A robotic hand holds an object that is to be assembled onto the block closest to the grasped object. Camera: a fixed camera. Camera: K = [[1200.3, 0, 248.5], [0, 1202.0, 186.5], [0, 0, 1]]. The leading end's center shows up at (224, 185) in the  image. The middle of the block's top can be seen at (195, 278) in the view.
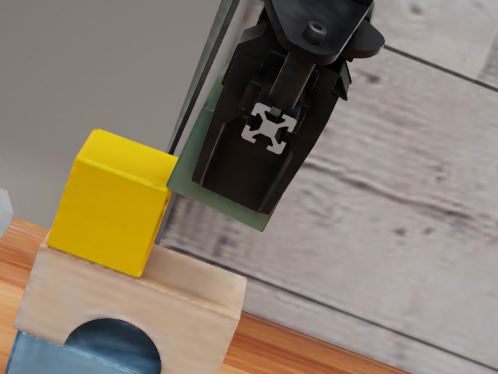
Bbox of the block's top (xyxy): [137, 241, 248, 318]
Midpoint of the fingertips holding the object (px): (241, 167)
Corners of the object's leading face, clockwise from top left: (188, 140), (279, 183), (262, 233), (164, 187)
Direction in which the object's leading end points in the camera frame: [-0.39, 0.76, 0.53]
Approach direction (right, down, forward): [-0.35, 0.88, 0.33]
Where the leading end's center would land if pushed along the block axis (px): (187, 279)
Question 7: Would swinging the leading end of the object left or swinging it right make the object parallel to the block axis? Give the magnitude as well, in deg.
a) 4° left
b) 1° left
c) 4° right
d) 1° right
c
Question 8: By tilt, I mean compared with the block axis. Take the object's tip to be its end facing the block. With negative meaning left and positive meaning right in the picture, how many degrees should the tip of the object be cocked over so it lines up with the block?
4°
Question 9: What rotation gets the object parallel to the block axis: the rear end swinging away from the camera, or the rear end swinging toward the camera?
Away
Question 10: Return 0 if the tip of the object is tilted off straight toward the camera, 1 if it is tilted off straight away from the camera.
1
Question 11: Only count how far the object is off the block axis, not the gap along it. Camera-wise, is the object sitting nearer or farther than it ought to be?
nearer
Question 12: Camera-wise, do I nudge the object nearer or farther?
farther
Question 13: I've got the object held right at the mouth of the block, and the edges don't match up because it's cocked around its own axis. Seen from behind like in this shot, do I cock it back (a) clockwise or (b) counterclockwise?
b
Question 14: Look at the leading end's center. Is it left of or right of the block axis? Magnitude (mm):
Left, 2.0 mm
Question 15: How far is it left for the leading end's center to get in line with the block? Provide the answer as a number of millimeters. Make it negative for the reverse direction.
-2.0
